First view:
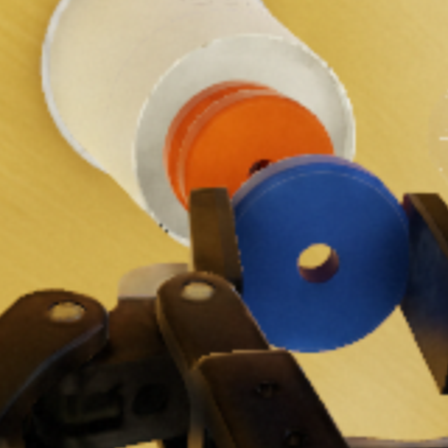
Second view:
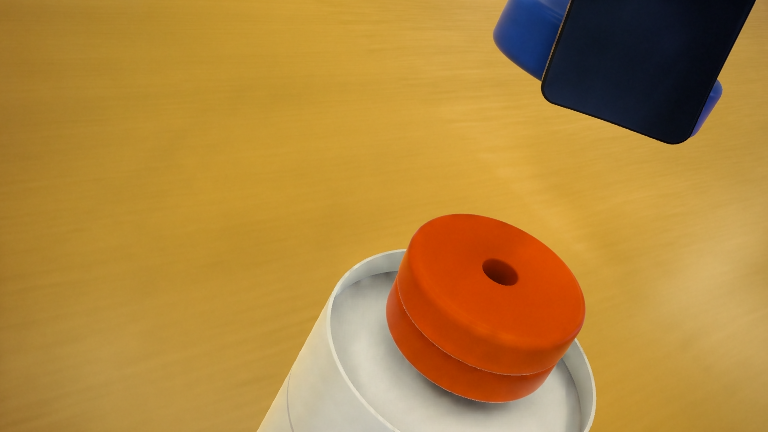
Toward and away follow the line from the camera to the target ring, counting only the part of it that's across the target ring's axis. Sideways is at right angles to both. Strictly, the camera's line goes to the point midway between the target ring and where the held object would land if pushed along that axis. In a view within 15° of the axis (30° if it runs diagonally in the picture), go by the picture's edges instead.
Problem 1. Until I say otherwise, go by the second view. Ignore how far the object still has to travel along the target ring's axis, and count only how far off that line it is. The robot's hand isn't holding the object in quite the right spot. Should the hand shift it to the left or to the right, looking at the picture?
It should shift it to the right.

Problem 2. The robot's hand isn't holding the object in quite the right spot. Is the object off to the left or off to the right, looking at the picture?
It's off to the left.

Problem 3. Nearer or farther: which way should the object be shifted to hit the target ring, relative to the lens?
Nearer

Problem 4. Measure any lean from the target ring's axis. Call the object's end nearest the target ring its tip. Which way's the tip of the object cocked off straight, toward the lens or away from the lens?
Toward
